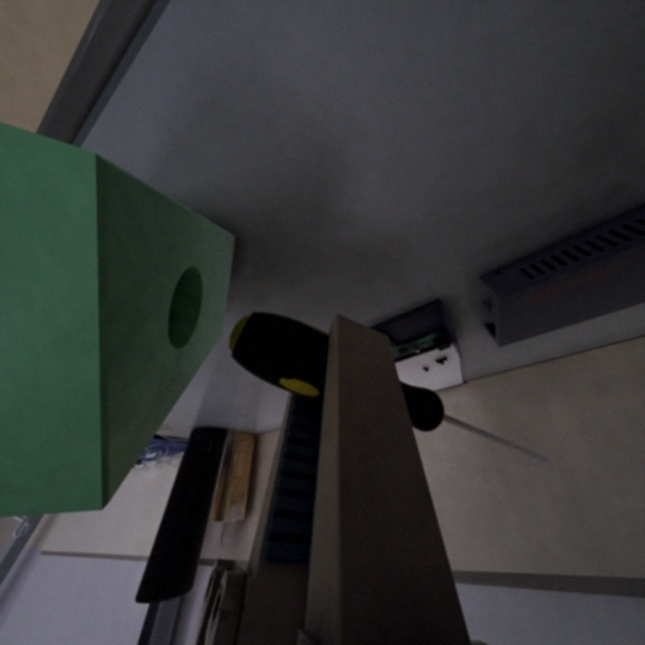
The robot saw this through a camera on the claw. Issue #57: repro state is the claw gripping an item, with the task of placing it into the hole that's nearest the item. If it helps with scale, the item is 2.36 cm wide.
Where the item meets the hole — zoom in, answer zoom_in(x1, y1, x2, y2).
zoom_in(100, 180, 360, 440)
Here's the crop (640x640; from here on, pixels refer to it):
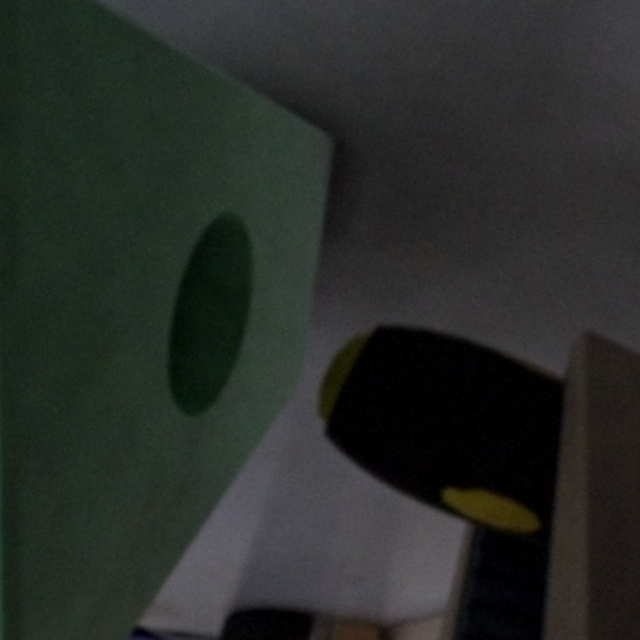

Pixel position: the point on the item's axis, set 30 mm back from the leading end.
(532, 453)

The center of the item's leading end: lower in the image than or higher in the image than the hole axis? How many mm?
lower, 4.5 mm

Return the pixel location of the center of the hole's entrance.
(218, 315)

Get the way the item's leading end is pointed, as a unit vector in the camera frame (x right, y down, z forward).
[-0.88, -0.42, -0.22]

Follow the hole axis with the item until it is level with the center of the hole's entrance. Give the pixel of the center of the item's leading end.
(199, 348)

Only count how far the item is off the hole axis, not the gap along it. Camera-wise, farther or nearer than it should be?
Nearer

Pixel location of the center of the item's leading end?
(327, 368)

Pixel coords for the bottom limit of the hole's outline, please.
(196, 418)

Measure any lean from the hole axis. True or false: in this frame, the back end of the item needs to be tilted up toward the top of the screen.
True

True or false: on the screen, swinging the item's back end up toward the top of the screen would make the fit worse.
False

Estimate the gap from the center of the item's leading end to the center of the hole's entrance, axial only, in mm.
14.7 mm

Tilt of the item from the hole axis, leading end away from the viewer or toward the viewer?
away

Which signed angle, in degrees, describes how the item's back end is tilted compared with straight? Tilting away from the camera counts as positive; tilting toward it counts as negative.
-2°

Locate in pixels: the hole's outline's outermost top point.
(239, 215)

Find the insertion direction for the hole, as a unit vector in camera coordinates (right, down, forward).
[-0.94, -0.17, -0.28]
